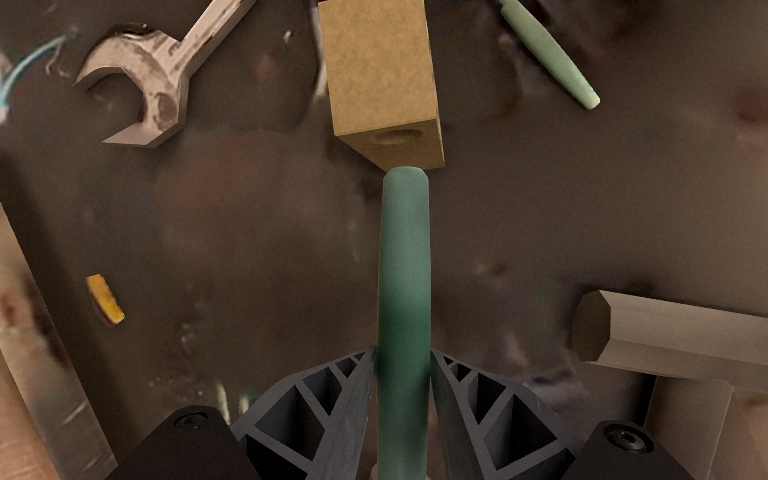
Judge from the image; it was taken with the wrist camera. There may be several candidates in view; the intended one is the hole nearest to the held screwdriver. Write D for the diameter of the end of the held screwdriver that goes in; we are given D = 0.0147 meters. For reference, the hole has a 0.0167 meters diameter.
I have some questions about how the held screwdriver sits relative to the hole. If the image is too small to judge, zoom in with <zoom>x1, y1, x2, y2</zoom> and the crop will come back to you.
<zoom>270, 100, 520, 350</zoom>
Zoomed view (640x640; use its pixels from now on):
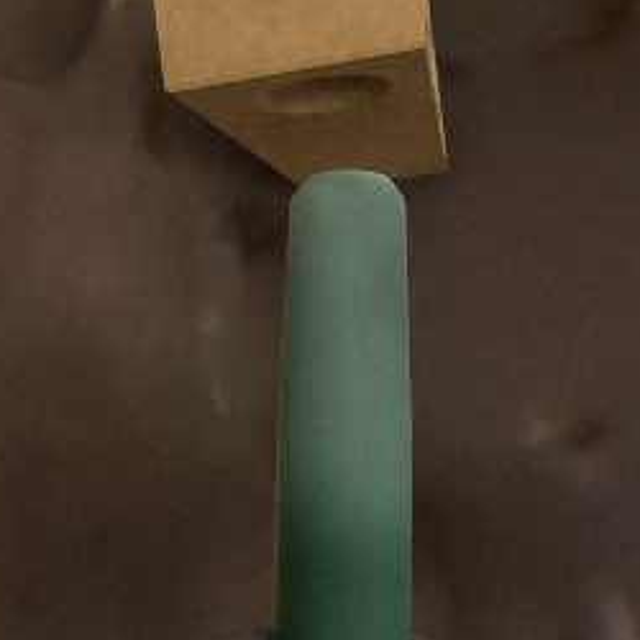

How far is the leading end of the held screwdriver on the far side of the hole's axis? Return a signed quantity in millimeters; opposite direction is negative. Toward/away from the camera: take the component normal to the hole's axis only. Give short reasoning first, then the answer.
Leading end at (348, 174), hole at (322, 95)
Gap along the axis ≈ 9.5 mm
Pushed straight in, it lands at (338, 96)
Its miss has a component of 3.2 px away from the camera
Scale that way ≈ 2.0 px/mm
Offset = 3.2 / 2.0 = 1.6 mm
Final answer: 1.6

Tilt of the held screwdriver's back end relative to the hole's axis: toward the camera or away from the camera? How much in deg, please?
Toward, 8 deg

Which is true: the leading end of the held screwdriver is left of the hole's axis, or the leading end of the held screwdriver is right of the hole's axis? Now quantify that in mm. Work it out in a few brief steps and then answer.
Leading end at (348, 174), hole at (322, 95)
Gap along the axis ≈ 9.5 mm
Pushed straight in, it lands at (338, 96)
Its miss has a component of 16.5 px right
Scale that way ≈ 8.28 px/mm
Offset = 16.5 / 8.28 = 2.0 mm
Final answer: Right, 2.0 mm

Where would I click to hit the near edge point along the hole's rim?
(319, 77)

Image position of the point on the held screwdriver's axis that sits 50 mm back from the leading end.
(340, 590)

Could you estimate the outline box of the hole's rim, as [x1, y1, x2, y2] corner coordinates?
[252, 74, 392, 113]

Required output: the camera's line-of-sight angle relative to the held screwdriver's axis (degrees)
74 deg

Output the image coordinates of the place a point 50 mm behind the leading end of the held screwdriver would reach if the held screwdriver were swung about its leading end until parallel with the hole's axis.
(396, 577)
